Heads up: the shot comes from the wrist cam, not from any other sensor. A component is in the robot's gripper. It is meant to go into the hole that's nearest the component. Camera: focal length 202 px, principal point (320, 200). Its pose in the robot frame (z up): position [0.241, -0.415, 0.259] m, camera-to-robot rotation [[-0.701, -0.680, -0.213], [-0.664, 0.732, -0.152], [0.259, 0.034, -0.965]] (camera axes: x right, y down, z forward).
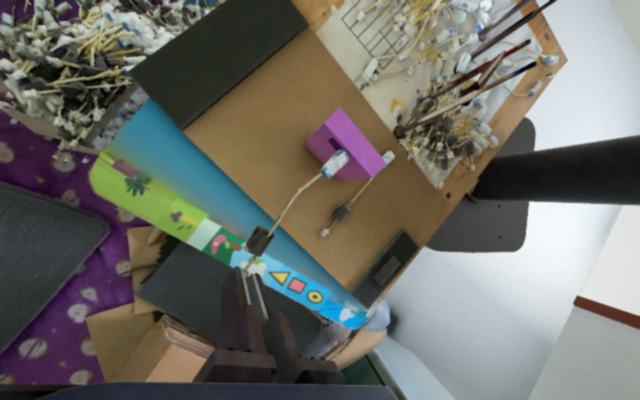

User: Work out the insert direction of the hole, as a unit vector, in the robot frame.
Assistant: [0.00, -1.00, 0.00]
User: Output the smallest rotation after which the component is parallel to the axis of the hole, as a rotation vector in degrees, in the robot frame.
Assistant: [-1, 0, 0]
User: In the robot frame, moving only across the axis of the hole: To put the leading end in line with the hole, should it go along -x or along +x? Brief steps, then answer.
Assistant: Move right ≈ -11.1 mm, along [-0.99, 0.00, 0.12]
Move farther from the camera ≈ 5.0 mm, along [-0.12, 0.00, -0.99]
x: -11.1 × -0.99 + 5.0 × -0.12 = 10.4 mm
=> +x
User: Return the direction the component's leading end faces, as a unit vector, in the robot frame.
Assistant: [0.01, -1.00, -0.01]
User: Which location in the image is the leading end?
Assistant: (344, 154)
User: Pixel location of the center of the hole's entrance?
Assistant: (336, 145)
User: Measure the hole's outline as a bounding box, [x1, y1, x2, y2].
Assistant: [327, 136, 345, 153]
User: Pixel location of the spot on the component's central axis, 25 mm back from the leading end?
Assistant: (327, 173)
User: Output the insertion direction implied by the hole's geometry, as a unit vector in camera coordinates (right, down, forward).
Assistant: [0.66, -0.73, 0.15]
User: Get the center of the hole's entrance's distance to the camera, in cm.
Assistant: 20.0 cm
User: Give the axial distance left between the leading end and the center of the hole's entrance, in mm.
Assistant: 2.0
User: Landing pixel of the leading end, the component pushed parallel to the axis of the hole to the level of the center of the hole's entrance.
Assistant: (345, 152)
